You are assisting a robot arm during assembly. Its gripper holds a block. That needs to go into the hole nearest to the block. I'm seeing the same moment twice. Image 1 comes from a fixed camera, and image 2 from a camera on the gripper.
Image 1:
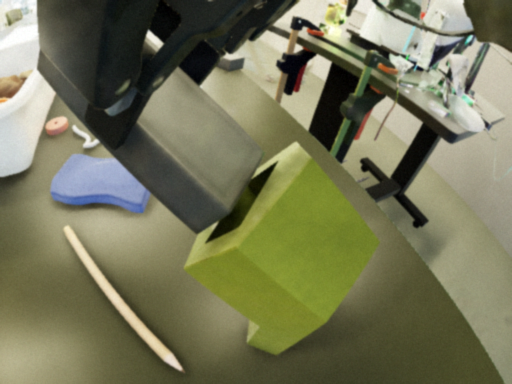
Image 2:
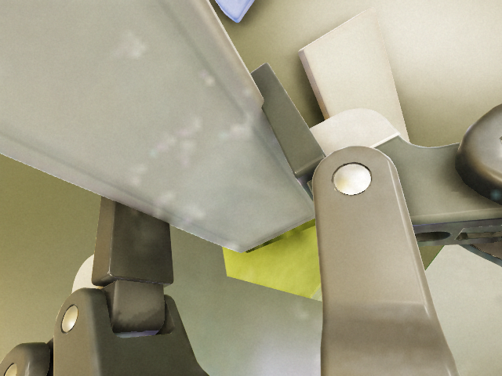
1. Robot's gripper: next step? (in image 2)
Twist the block 3 degrees clockwise, as seen from its rear end. Shift the block 1.9 mm right and 2.7 mm toward the top of the picture. Then push it straight in.
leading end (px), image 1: (234, 192)
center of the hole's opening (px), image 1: (243, 200)
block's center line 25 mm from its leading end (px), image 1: (198, 158)
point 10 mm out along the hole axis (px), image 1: (229, 187)
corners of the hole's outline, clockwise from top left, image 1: (245, 183), (279, 159), (239, 226), (203, 245)
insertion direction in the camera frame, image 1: [0.69, 0.69, 0.23]
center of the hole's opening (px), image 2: (280, 210)
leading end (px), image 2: (272, 211)
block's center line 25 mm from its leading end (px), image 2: (252, 192)
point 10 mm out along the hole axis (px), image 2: (273, 203)
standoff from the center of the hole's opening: 6.7 mm
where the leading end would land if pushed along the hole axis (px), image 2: (277, 215)
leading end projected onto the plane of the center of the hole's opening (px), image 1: (243, 201)
